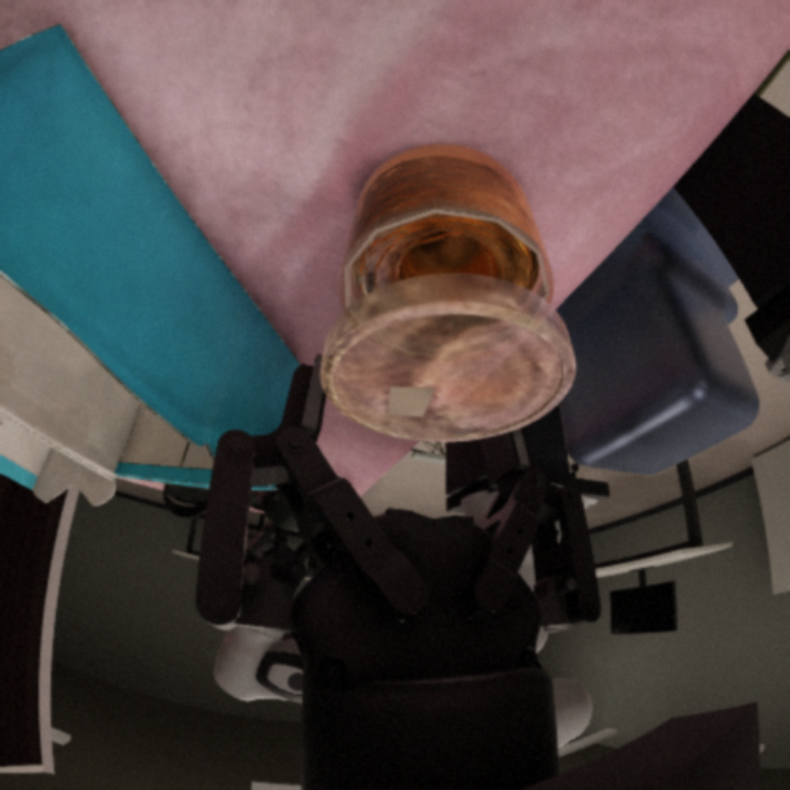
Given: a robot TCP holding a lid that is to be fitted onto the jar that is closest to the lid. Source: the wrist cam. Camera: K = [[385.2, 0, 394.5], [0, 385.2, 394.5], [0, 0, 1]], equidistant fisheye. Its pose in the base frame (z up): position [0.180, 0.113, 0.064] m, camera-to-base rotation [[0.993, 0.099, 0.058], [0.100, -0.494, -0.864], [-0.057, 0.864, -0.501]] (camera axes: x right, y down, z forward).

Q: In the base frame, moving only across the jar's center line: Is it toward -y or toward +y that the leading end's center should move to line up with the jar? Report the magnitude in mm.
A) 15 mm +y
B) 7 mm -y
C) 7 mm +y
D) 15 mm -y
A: C
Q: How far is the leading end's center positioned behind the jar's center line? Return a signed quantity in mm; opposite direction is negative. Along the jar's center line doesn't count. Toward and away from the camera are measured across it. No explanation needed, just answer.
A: 7
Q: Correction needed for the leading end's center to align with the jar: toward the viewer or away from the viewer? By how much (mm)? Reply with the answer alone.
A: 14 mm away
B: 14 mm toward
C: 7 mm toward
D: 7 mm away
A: C
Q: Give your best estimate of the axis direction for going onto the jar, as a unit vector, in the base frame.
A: [0.00, 0.00, -1.00]
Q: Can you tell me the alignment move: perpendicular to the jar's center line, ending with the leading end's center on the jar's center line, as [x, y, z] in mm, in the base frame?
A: [-1.3, 6.7, 0.0]
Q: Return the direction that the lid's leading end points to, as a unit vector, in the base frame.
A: [-0.02, 0.00, -1.00]
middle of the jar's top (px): (446,297)
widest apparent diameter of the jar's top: 203 px
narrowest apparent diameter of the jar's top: 145 px
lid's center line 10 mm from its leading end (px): (448,389)
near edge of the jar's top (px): (442,210)
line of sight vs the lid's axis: 55°
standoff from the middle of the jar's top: 27 mm
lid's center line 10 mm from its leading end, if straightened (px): (448,389)
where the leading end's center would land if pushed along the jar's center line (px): (446,309)
